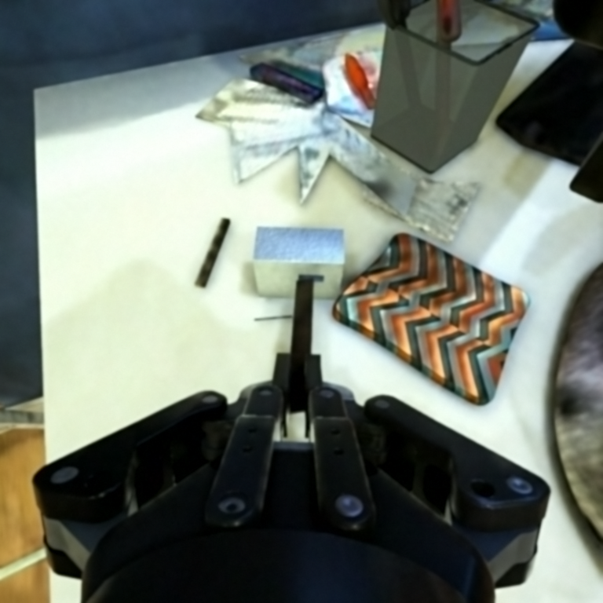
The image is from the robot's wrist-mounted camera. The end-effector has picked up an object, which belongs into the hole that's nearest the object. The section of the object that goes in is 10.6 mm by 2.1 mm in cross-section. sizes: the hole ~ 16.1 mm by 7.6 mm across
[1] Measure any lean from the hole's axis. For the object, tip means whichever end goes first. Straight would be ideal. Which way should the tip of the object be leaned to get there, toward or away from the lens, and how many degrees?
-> Toward the lens, 11°
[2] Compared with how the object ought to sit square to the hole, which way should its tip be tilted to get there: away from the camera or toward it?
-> Toward it
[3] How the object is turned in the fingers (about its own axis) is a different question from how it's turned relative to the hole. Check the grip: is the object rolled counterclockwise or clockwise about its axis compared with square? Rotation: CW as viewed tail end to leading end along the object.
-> counterclockwise
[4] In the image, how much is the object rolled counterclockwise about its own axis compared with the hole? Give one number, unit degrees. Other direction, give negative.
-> 11
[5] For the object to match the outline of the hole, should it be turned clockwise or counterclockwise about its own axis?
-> clockwise
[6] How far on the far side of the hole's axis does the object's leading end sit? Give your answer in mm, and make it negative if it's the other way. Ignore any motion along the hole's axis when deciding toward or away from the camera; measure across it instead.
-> -5
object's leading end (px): (305, 280)
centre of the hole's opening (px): (311, 278)
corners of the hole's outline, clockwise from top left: (298, 274), (324, 275), (323, 282), (298, 281)
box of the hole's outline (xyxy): [298, 274, 324, 282]
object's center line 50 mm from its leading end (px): (302, 348)
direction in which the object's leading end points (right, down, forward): [0.04, -0.75, 0.66]
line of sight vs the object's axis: 45 deg
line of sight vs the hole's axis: 56 deg
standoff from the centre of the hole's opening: 5 mm
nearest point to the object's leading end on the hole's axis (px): (310, 285)
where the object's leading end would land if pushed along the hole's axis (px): (305, 273)
